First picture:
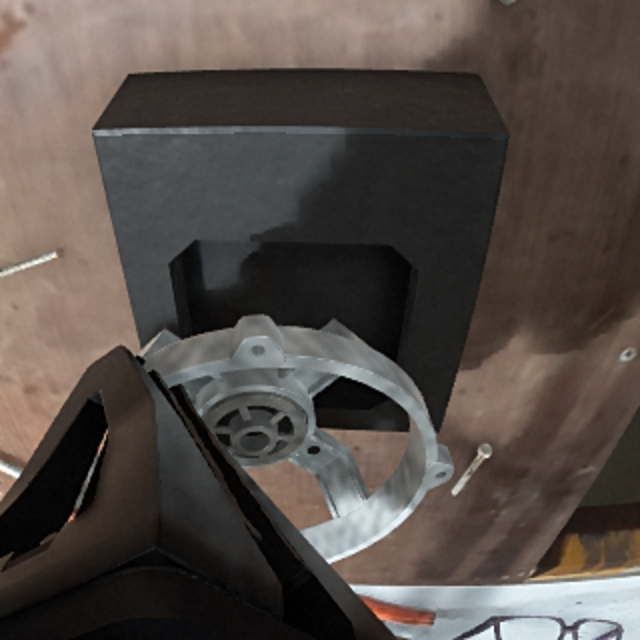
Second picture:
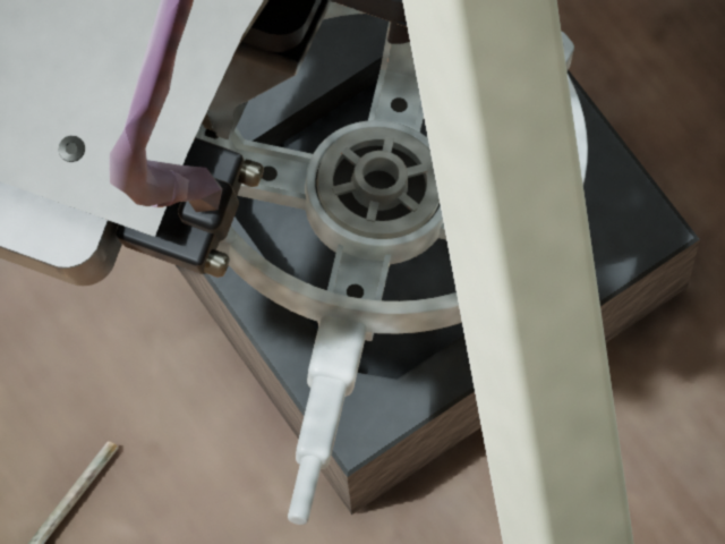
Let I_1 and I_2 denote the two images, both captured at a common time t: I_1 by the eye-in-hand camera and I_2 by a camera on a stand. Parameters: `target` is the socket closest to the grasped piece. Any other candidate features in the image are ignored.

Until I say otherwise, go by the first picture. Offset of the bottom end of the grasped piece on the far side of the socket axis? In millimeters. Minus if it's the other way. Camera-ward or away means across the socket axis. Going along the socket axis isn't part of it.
4.2

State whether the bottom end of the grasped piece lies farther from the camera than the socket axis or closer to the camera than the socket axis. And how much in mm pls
4.2 mm farther

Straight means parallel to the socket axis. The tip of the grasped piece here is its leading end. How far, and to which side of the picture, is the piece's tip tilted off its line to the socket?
10° to the left

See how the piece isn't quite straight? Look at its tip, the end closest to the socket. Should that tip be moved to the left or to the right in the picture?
Right

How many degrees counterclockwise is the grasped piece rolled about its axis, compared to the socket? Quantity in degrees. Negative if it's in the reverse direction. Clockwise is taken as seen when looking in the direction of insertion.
-1

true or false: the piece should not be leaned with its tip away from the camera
true
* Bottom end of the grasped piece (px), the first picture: (251, 406)
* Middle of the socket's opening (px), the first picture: (292, 334)
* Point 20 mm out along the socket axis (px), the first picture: (287, 387)
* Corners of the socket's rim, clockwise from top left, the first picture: (163, 238), (422, 246), (393, 411), (191, 399)
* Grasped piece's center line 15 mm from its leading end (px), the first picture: (254, 448)
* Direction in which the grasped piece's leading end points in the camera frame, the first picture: [0.04, -0.56, 0.83]
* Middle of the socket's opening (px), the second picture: (403, 205)
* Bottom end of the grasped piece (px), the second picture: (376, 202)
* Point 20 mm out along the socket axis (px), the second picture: (402, 175)
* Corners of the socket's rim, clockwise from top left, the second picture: (203, 172), (439, 19), (606, 238), (366, 399)
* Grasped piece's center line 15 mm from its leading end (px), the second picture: (381, 168)
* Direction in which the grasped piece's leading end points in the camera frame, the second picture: [-0.07, 0.48, 0.87]
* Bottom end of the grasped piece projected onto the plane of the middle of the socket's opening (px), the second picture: (379, 238)
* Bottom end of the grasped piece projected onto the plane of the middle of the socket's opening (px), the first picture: (261, 341)
